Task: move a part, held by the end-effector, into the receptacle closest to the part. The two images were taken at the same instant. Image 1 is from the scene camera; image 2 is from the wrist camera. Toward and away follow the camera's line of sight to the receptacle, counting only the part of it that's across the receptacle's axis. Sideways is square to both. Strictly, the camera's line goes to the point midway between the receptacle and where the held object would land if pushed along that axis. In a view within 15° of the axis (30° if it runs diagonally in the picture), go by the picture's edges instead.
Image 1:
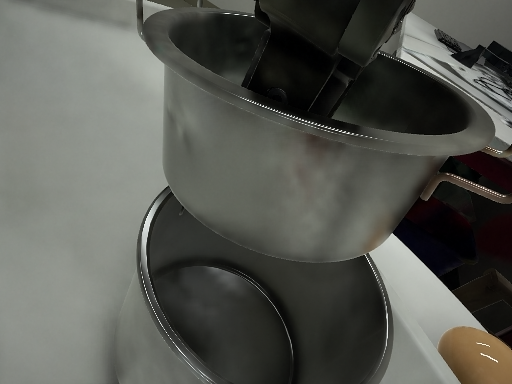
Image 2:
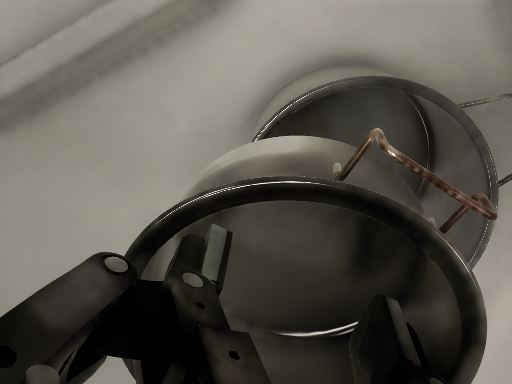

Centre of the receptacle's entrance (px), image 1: (278, 261)
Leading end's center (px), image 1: (279, 179)
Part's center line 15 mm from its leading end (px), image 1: (291, 145)
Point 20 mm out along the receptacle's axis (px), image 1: (307, 226)
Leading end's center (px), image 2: (298, 246)
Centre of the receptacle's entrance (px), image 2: (364, 211)
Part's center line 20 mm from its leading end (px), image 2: (296, 283)
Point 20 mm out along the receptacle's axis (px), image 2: (375, 232)
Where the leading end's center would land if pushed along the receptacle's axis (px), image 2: (296, 228)
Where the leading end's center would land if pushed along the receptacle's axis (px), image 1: (261, 207)

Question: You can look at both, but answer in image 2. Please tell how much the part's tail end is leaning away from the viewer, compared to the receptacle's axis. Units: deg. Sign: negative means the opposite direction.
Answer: +9

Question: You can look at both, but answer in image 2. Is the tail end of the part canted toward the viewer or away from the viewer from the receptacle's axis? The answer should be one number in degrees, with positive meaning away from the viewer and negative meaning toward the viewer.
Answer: +9

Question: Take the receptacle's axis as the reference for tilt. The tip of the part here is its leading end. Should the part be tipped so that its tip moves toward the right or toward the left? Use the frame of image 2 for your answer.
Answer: Its tip should move toward the left.

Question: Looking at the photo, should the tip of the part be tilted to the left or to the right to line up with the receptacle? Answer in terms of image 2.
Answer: To the left.

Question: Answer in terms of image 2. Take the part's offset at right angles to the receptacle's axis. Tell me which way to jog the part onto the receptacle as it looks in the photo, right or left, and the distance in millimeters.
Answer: Right, 25 millimeters

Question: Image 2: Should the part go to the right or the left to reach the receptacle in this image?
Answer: The right
